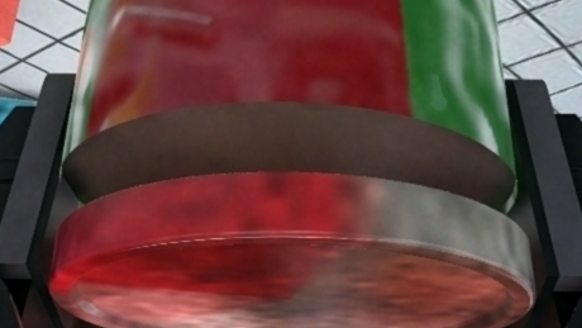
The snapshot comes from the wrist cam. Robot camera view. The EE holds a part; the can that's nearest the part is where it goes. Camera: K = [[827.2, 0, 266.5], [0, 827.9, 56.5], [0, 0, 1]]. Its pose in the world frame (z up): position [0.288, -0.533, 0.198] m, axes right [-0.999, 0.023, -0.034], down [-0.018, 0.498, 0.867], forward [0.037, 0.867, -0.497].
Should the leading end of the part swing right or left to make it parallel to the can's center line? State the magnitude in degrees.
Right, 0.4°
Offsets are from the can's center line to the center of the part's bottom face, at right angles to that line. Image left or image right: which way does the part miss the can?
Image right
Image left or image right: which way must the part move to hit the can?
Image left
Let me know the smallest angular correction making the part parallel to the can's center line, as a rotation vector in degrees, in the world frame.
[0, 0, 0]
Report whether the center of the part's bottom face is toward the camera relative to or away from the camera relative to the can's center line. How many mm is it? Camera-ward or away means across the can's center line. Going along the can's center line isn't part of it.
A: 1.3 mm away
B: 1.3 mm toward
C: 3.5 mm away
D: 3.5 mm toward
C
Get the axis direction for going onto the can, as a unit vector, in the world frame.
[0.00, 0.00, -1.00]
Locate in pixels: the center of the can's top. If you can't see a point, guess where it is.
(286, 193)
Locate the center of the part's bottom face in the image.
(290, 257)
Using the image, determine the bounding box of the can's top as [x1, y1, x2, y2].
[63, 90, 515, 257]
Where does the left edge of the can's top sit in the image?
(65, 187)
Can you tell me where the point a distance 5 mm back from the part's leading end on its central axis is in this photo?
(290, 291)
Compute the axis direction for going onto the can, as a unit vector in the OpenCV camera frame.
[0.03, -0.87, 0.50]
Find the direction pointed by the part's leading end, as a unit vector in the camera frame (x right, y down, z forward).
[0.03, -0.87, 0.50]
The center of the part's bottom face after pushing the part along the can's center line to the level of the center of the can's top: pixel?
(291, 201)
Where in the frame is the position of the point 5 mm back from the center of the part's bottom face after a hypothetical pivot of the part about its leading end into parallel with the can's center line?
(289, 291)
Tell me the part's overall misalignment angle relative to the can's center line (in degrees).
0.4°
